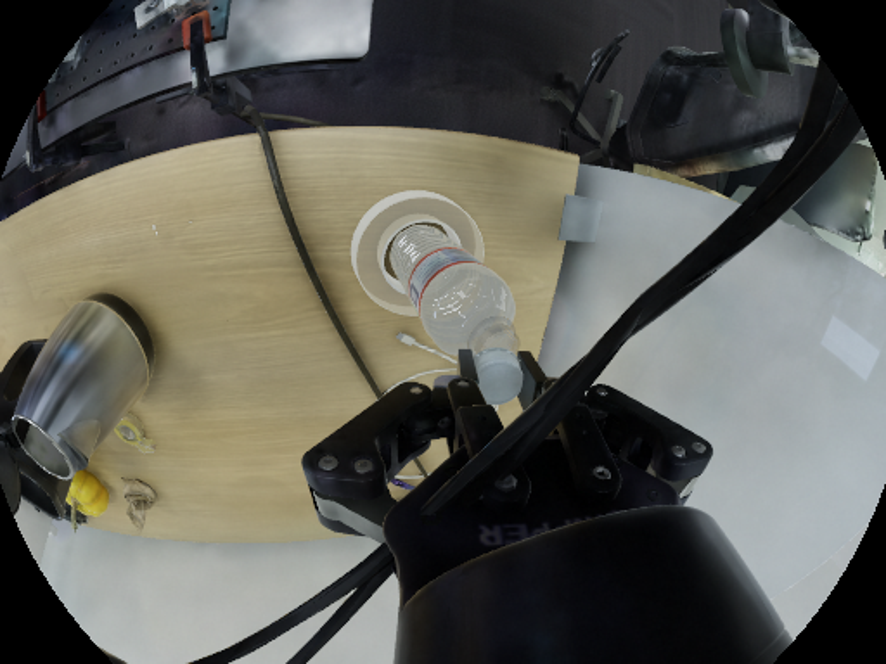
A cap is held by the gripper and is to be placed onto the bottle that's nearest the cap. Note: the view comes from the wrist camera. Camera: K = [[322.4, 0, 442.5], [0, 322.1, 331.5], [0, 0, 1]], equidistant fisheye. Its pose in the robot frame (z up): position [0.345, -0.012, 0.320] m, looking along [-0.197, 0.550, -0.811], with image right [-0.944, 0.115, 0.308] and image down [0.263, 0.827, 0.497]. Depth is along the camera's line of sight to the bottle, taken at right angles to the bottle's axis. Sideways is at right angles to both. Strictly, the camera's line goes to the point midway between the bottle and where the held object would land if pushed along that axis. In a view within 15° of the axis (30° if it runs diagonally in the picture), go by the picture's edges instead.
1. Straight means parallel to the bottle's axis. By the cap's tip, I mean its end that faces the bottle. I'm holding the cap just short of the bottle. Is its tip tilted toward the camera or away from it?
Away from the camera.
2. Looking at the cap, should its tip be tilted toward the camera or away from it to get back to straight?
toward
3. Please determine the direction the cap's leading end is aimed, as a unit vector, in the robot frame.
[-0.28, 0.17, -0.95]
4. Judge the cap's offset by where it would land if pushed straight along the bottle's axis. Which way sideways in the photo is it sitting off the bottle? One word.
left
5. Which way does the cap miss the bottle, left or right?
left
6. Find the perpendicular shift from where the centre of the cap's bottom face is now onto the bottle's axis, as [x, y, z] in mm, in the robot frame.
[-10.7, -1.1, 0.0]
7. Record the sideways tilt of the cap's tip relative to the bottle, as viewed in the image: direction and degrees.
Right, 10°
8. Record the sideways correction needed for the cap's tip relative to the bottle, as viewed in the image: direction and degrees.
Left, 10°
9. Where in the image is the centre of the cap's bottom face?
[494, 371]
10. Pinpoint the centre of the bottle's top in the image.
[500, 350]
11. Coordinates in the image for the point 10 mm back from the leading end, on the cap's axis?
[497, 382]
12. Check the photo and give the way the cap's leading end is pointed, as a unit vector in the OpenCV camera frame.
[-0.01, -0.41, 0.91]
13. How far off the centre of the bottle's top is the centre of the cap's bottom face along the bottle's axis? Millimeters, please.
13.7 mm
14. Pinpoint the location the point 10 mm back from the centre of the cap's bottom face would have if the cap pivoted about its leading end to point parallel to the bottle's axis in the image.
[502, 383]
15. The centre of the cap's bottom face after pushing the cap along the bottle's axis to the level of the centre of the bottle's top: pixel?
[483, 357]
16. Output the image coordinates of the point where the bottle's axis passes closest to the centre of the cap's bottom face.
[512, 364]
